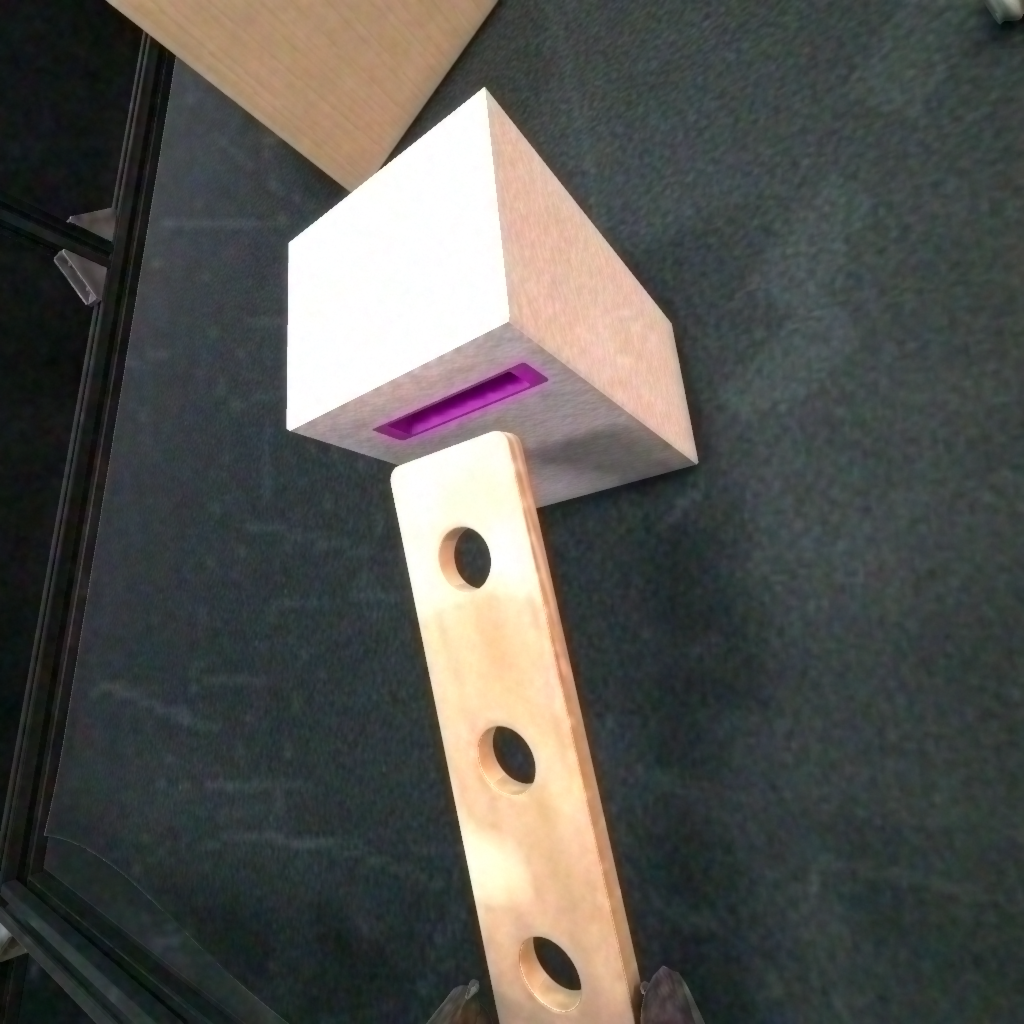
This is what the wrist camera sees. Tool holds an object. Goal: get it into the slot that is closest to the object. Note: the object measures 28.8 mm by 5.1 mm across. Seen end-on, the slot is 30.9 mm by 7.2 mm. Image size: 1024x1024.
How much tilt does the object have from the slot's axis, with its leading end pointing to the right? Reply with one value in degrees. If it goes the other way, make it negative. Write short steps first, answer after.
Leading end at [449, 449]
50 mm back along its center line: [505, 714]
If it were straight, that would be at [469, 729]
The difference has a component of 38.2 px to the right
At about 5.75 px/mm, that's 38.2 / 5.75 = 6.6 mm
Its back end leans asin(6.6 / 50) = 8° that way, so its leading end points to the left
So: -8

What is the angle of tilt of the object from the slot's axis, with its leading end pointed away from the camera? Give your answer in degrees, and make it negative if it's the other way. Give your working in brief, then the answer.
If it were straight, the object would be seen about 68° from end-on
It's seen about 77° from end-on
Its back end leans 77 - 68 = 9° further from the camera, so its leading end points nearer to the camera
So: -9

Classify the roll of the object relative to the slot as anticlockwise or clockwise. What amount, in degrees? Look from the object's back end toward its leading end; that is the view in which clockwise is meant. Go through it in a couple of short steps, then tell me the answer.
Across its leading end, its midline runs from [397, 469] to [509, 427]
Matched to the slot, that would run from [397, 469] to [509, 427]
So it's rolled about 0°
So: 0°
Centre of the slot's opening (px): [455, 406]
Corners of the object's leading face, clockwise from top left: [388, 469], [501, 425], [517, 428], [406, 469]
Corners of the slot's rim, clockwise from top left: [386, 425], [509, 371], [531, 385], [411, 435]
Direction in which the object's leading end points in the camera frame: [-0.21, -0.97, 0.09]
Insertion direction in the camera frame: [-0.09, -0.96, 0.26]
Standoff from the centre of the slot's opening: 8.9 mm
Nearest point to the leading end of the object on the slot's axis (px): [458, 448]
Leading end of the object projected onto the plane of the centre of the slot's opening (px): [446, 407]
